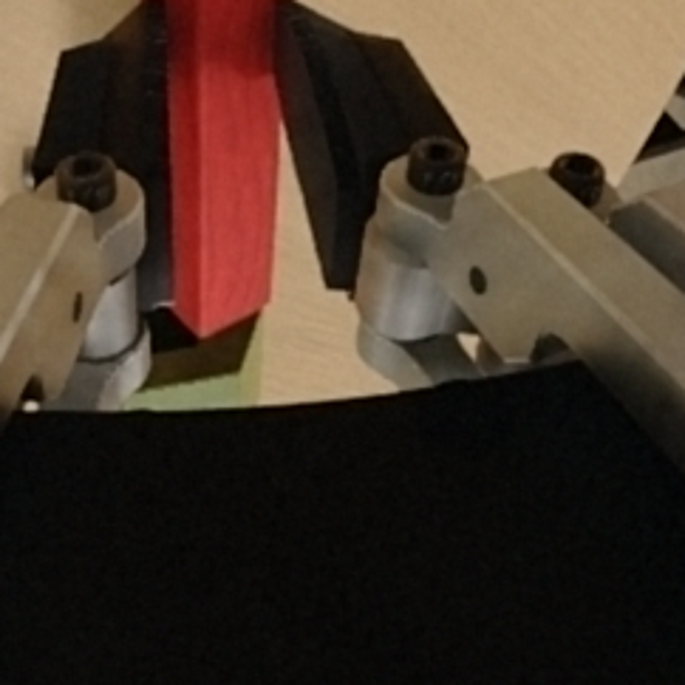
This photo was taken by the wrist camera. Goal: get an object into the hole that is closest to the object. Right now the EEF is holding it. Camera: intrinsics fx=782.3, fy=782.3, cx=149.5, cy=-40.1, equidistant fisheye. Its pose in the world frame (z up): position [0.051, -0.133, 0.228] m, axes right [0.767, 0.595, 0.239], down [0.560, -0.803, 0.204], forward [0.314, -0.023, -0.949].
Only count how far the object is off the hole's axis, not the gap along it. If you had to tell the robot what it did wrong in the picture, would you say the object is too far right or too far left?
I'd say it's too far right.
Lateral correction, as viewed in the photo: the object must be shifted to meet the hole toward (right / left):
Left
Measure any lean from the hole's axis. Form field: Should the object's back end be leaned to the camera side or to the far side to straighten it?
The back end should be leaned 6° to the far side.
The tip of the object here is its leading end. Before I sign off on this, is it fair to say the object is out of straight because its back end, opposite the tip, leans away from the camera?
No
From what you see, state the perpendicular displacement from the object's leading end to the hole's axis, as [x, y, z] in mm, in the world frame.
[-6.4, -5.4, -10.3]
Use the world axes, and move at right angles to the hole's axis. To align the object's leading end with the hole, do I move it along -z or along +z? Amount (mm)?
10.3 mm -z
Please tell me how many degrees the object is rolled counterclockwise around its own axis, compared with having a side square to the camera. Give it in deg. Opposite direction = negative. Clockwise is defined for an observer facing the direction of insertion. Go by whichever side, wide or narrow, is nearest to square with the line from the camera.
+36
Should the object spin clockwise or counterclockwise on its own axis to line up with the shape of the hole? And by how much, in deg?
19 degrees clockwise
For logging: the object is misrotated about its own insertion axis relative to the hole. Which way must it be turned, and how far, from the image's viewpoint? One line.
clockwise 19 degrees
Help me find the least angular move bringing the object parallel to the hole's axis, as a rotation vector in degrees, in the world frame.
[-4, -4, -1]
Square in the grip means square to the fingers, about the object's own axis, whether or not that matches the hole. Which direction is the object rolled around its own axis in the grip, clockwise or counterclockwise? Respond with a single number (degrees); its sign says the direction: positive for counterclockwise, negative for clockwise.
+32
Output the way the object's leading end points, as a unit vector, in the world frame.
[0.66, -0.75, -0.10]
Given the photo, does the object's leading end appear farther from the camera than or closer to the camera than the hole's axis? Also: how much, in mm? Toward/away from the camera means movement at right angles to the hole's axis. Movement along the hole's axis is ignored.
7.7 mm closer
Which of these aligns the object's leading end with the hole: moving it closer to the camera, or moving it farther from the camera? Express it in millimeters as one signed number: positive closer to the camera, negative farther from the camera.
-7.7
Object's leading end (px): [212, 299]
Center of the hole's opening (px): [160, 321]
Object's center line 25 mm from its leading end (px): [213, 199]
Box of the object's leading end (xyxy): [149, 259, 276, 343]
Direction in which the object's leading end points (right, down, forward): [0.04, 0.95, 0.32]
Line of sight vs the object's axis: 47 degrees
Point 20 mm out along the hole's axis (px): [156, 246]
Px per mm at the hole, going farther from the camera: 2.9
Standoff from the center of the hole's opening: 11.9 mm
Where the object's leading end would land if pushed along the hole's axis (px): [212, 343]
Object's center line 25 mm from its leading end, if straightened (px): [211, 192]
